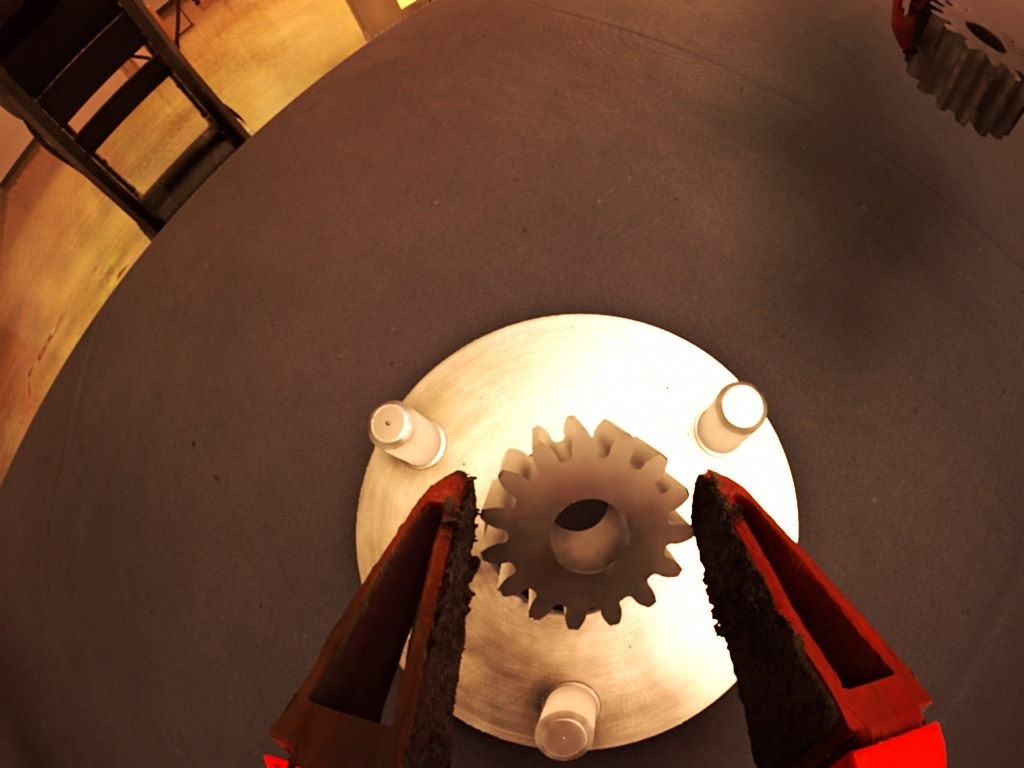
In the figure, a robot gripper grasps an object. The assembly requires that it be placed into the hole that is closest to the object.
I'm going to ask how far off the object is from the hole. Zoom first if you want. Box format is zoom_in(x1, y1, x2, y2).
zoom_in(400, 360, 720, 680)
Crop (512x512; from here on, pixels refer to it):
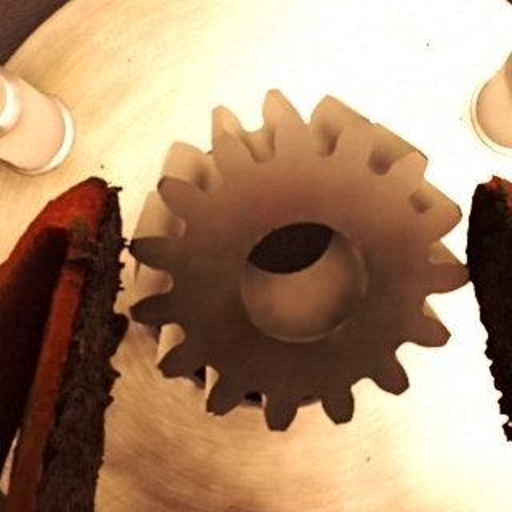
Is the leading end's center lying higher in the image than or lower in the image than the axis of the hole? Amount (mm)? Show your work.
Leading end at (284, 226), hole at (273, 271)
Gap along the axis ≈ 24.3 mm
Pushed straight in, it lands at (291, 238)
Its miss has a component of 31.7 px toward the top of the picture
Scale that way ≈ 5.46 px/mm
Offset = 31.7 / 5.46 = 5.8 mm
Final answer: Higher, 5.8 mm
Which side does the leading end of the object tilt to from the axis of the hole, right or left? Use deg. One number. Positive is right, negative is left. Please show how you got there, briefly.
Leading end at (284, 226)
20 mm back along its center line: (298, 269)
If it were straight, that would be at (275, 212)
The difference has a component of 20.7 px right
At about 7.93 px/mm, that's 20.7 / 7.93 = 2.6 mm
Its rear end leans asin(2.6 / 20) = 7° that way, so its leading end points left
Final answer: -7
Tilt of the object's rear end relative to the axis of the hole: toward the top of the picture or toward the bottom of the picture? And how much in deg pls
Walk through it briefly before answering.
Leading end at (284, 226)
20 mm back along its center line: (298, 269)
If it were straight, that would be at (275, 212)
The difference has a component of 56.8 px toward the bottom of the picture
At about 7.85 px/mm, that's 56.8 / 7.85 = 7.2 mm
Its rear end leans asin(7.2 / 20) = 21° that way, so its leading end points toward the top of the picture
Final answer: Down, 21°
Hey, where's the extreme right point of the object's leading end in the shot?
(420, 214)
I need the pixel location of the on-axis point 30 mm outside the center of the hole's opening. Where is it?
(259, 263)
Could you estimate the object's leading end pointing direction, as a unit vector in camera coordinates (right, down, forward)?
[0.04, -0.03, 1.00]
